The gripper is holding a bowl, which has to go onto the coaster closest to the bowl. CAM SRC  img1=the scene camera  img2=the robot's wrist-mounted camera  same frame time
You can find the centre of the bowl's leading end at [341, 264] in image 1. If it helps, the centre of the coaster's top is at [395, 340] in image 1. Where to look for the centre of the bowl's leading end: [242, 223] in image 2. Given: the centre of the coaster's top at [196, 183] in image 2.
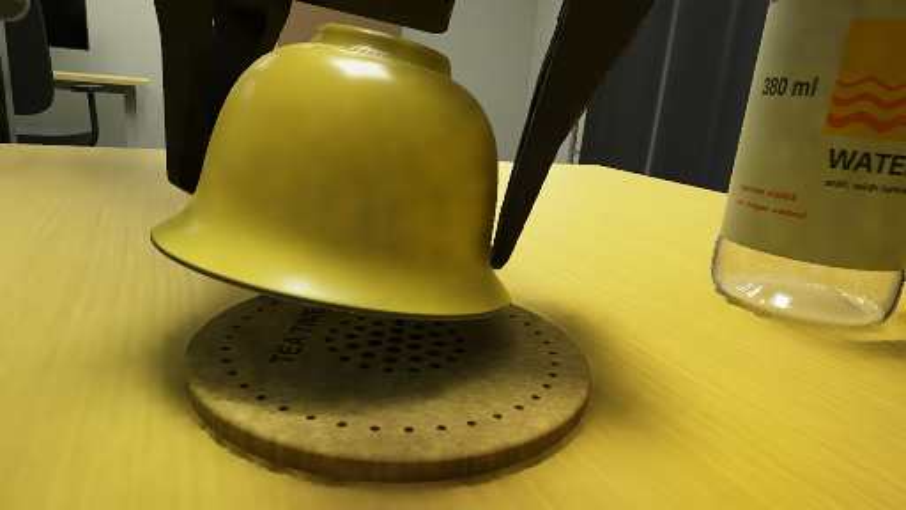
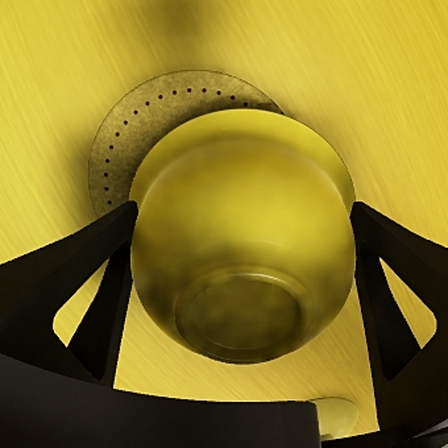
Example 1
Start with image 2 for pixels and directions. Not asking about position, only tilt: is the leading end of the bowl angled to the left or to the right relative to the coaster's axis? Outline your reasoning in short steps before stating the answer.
Leading end at [242, 223]
50 mm back along its center line: [242, 306]
If it were straight, that would be at [269, 288]
The difference has a component of 31.0 px to the left
At about 3.98 px/mm, that's 31.0 / 3.98 = 7.8 mm
Its rear end leans asin(7.8 / 50) = 9° that way, so its leading end points to the right
Answer: Right
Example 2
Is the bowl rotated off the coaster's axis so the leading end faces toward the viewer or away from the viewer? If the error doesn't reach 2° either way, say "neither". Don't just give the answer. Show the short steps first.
Leading end at [242, 223]
50 mm back along its center line: [242, 306]
If it were straight, that would be at [269, 288]
The difference has a component of 12.7 px away from the viewer
At about 3.12 px/mm, that's 12.7 / 3.12 = 4.1 mm
Its rear end leans asin(4.1 / 50) = 5° that way, so its leading end points toward the viewer
Answer: Toward
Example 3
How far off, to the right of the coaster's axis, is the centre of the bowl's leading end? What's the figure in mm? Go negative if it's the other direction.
14.3
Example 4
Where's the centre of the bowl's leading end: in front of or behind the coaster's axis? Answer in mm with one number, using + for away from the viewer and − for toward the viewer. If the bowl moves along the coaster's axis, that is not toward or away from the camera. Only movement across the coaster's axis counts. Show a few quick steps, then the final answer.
Image 2: leading end at [242, 223], coaster at [196, 183]
Image 1: leading end at [341, 264], coaster at [395, 340]
Let g be the gap along the axis, d the offset away from image 2's camera, and s the offset to the right in image 2
s ≈ 14.3 mm
In image 2 it looks 15.9 mm out along the axis: 0.22 g + 0.95 d - 0.22 s = 15.9
In image 1 it looks 19.1 mm out along the axis: 0.91 g + 0.41 d - 0.03 s = 19.1
Solving: g = 13.9 mm, d = 16.8 mm
Answer: 16.8
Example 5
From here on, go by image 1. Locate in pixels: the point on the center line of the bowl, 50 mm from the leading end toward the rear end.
[381, 72]
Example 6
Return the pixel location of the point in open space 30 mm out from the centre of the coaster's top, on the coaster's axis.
[403, 221]
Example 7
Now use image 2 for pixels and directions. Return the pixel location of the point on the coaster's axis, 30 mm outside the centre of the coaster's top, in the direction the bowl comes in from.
[196, 203]
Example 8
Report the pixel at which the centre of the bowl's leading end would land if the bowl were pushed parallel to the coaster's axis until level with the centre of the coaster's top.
[238, 212]
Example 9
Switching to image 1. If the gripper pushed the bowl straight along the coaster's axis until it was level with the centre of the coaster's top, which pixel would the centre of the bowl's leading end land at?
[340, 312]
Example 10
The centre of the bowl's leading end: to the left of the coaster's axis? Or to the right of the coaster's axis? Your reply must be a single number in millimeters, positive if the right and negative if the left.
-14.6
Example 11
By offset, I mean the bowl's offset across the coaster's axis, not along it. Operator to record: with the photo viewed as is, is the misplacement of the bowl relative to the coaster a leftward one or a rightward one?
Leftward
